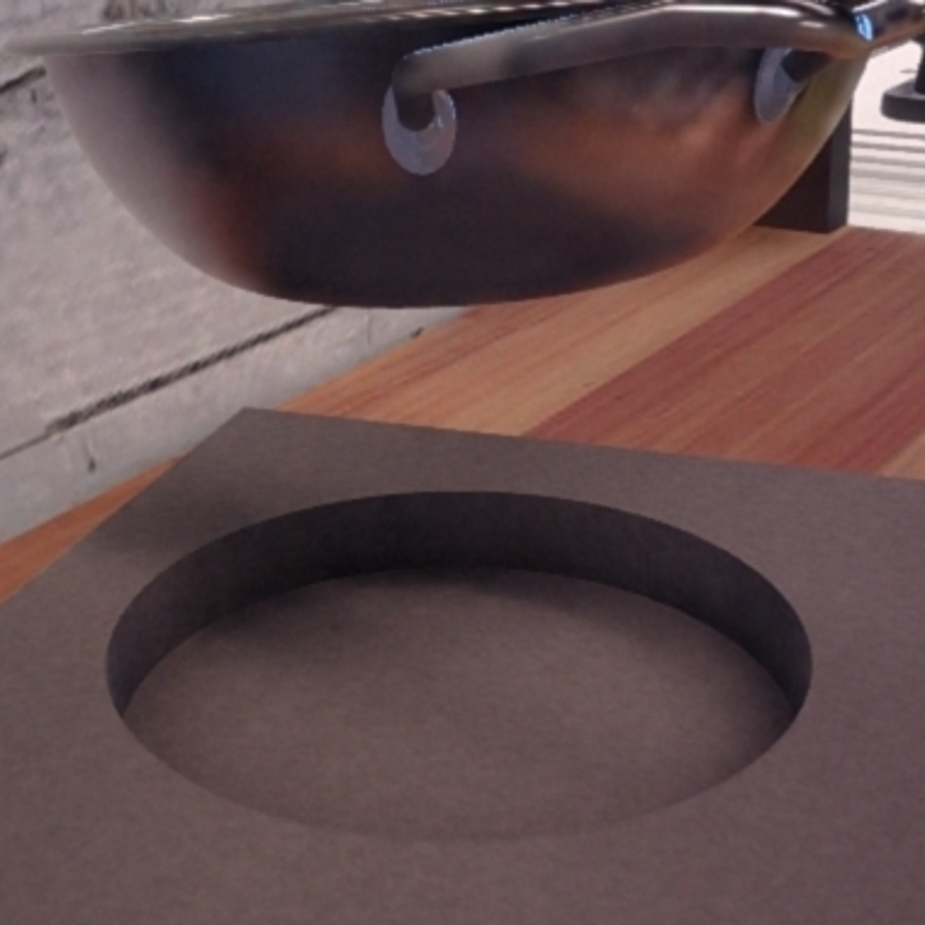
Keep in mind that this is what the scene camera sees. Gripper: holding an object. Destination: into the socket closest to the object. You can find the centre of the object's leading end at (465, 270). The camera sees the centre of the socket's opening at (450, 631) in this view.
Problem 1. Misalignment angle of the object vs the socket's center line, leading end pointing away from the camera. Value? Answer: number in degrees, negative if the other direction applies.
-5.7
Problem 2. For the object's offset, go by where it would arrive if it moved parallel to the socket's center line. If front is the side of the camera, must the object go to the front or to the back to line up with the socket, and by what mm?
To the front, 20.0 mm.
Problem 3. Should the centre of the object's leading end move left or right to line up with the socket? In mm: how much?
Left, 1.9 mm
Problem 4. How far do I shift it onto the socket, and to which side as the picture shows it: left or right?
1.9 mm to the left
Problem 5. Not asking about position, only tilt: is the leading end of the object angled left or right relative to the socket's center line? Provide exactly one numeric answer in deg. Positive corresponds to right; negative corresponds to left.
2.4
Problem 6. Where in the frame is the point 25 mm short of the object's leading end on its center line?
(454, 41)
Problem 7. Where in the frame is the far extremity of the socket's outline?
(451, 490)
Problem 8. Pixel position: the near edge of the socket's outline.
(450, 841)
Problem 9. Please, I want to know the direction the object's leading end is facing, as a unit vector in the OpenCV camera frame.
[0.09, 0.93, 0.36]
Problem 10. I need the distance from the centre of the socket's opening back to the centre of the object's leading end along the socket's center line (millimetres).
36.5 mm
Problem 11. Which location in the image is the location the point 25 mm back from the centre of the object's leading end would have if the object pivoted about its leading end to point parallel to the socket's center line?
(463, 43)
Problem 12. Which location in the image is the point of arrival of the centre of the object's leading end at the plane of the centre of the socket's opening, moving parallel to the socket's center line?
(466, 554)
